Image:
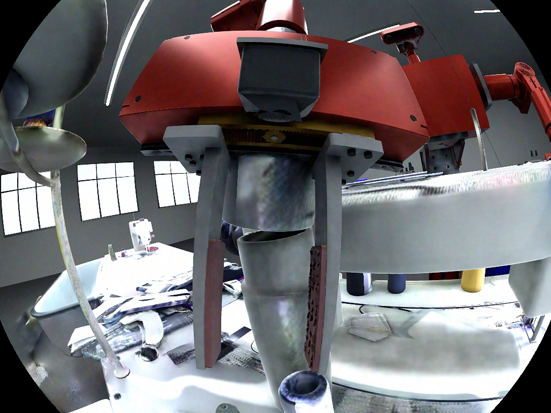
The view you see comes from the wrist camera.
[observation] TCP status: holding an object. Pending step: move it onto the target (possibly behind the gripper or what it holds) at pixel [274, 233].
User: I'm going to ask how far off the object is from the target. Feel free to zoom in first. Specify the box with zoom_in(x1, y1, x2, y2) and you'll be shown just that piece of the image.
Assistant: zoom_in(190, 120, 360, 290)
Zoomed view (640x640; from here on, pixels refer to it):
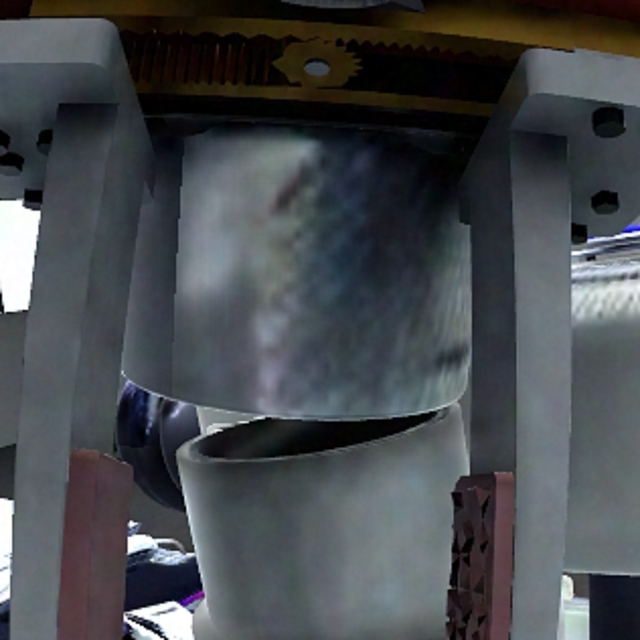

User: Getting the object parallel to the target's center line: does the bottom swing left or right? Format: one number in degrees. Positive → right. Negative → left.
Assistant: 13

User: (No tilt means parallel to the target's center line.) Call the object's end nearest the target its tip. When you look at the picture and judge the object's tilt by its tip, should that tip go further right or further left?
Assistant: The tip should go further right.

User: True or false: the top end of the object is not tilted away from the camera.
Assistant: True

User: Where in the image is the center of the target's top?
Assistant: (317, 426)

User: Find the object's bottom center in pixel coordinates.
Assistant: (292, 373)

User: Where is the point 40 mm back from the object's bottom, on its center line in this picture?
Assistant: (307, 153)

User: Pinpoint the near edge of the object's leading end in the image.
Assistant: (292, 420)

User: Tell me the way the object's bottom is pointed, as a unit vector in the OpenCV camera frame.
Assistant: [-0.07, 0.99, 0.15]

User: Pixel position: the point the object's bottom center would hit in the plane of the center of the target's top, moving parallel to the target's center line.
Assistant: (302, 430)

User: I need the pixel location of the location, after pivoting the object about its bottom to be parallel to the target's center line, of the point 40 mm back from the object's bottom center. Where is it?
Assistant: (257, 159)
